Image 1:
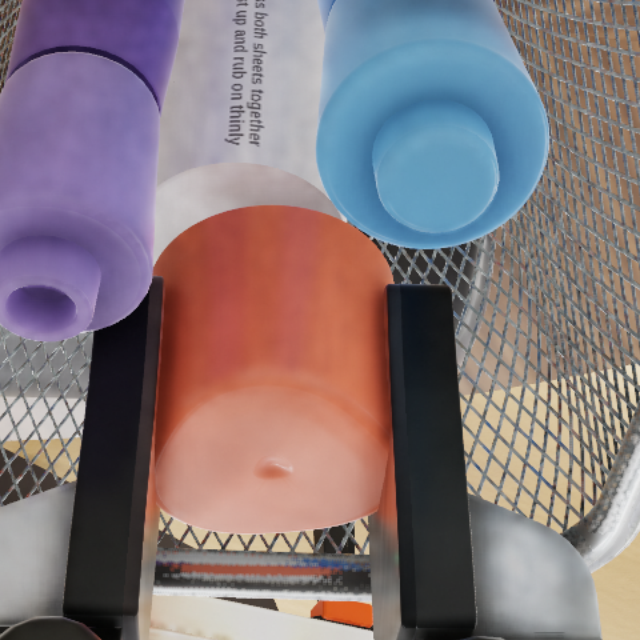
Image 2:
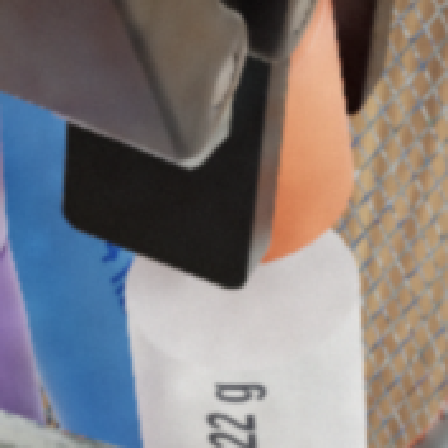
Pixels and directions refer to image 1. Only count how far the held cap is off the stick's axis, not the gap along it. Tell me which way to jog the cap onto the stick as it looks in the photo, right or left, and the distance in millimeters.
Left, 4 millimeters
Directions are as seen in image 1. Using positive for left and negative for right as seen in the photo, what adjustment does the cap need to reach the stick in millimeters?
+4 mm
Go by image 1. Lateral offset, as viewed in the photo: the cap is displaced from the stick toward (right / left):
Right
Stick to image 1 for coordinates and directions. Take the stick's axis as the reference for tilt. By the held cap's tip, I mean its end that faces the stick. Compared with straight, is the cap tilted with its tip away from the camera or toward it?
It's tilted with its tip away from the camera.
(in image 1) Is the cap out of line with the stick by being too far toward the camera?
Yes
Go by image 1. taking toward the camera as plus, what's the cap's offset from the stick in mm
+3 mm
